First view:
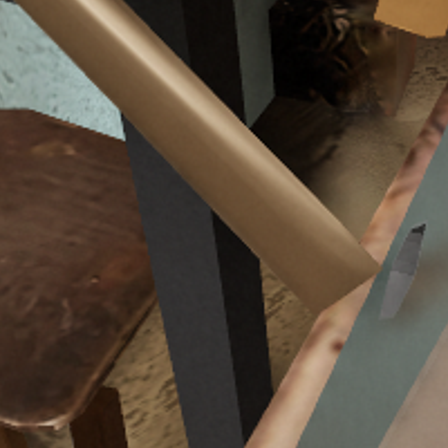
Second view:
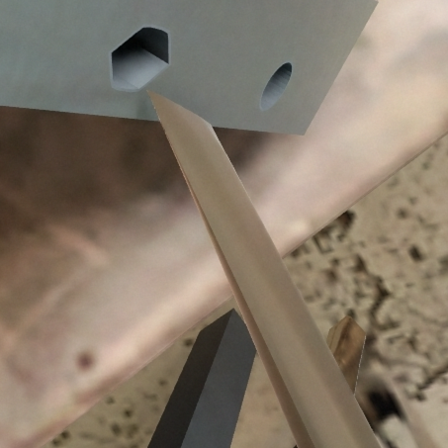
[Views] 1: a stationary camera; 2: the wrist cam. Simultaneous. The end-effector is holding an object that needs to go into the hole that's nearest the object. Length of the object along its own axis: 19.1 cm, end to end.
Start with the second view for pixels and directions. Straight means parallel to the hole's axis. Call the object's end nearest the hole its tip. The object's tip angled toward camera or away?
away
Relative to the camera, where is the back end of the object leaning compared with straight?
Toward the camera
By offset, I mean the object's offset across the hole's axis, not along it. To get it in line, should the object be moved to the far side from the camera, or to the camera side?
To the camera side, 10 mm.
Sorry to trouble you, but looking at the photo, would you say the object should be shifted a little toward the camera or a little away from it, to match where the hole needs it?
toward
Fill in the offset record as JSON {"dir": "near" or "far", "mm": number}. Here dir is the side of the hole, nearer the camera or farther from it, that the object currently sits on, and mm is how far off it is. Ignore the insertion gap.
{"dir": "far", "mm": 10}
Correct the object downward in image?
No
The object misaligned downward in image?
Yes
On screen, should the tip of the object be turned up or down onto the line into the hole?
down
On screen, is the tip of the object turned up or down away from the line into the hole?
up
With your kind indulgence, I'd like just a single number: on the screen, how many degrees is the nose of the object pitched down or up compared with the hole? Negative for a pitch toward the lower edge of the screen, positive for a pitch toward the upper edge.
+24.0°
